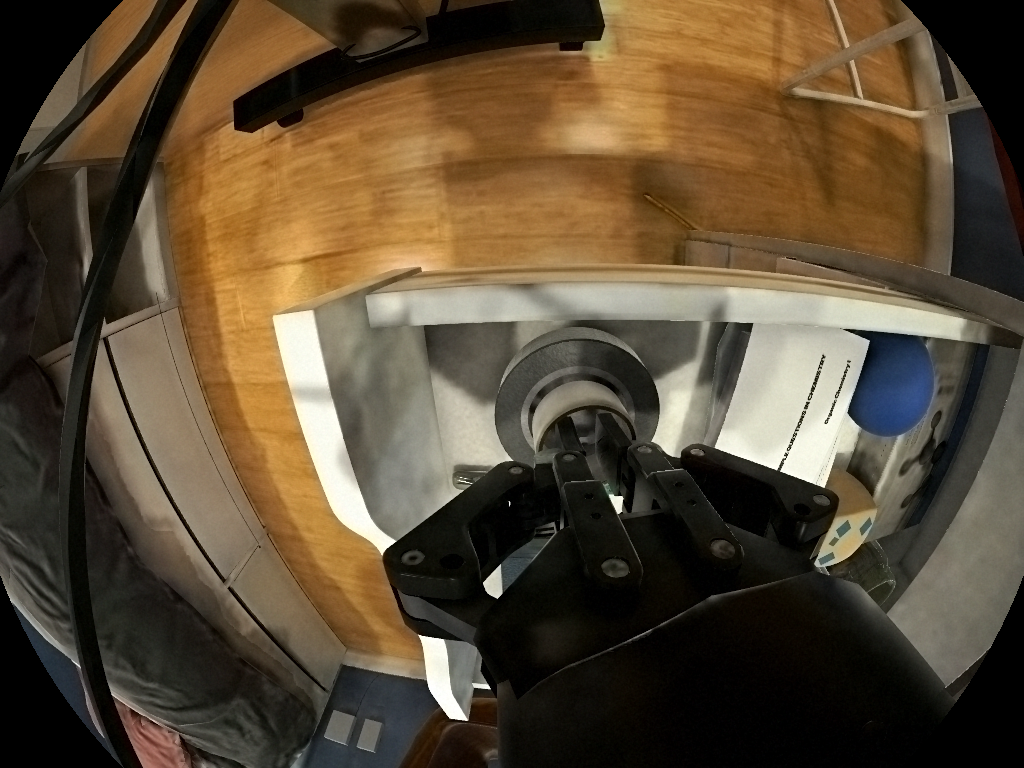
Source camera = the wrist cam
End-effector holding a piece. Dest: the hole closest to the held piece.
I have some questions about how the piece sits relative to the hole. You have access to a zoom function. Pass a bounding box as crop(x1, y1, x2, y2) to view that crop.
crop(470, 310, 680, 520)
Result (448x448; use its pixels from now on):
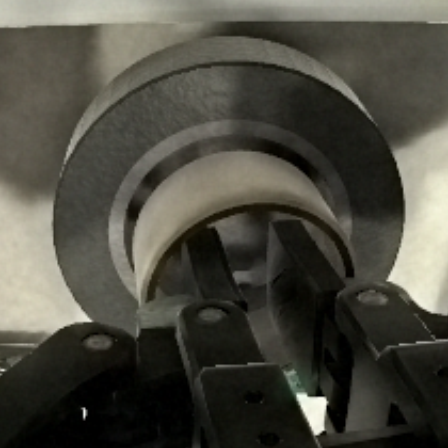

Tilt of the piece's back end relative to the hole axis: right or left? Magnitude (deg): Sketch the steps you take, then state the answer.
Leading end at (232, 243)
20 mm back along its center line: (249, 291)
If it were straight, that would be at (239, 292)
The difference has a component of 10.3 px right
At about 4.96 px/mm, that's 10.3 / 4.96 = 2.1 mm
Its back end leans asin(2.1 / 20) = 6° that way, so its leading end points left
=> Right, 6°

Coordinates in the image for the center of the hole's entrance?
(231, 235)

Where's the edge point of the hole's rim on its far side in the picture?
(243, 322)

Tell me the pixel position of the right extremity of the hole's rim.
(336, 218)

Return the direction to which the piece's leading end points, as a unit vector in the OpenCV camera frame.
[-0.02, -0.39, 0.92]

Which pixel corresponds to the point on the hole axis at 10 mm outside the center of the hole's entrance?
(234, 257)

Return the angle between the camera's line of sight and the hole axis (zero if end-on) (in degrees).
29°

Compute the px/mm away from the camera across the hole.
3.9

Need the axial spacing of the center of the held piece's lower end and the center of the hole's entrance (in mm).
2.7 mm

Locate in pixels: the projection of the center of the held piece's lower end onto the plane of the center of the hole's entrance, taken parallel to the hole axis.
(231, 237)

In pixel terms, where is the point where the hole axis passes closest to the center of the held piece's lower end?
(232, 240)
